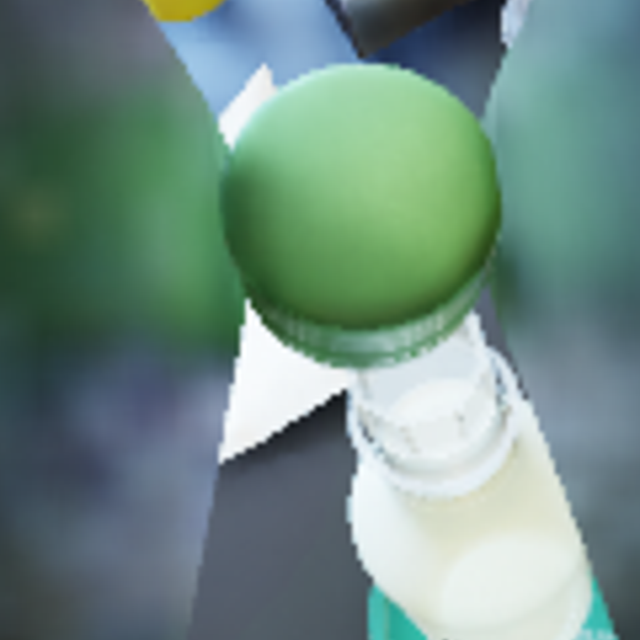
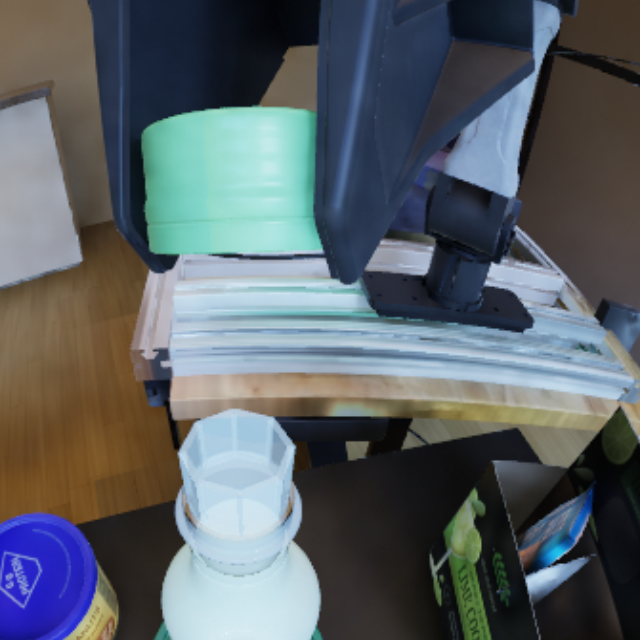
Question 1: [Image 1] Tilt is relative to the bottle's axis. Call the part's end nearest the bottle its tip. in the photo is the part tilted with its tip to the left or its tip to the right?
left
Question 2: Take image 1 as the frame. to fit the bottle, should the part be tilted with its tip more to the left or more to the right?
right
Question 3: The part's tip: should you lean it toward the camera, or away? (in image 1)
toward
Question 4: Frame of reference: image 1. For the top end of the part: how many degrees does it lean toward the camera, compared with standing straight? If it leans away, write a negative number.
+18°
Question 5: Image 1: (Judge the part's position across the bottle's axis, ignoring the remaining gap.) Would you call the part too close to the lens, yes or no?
Yes
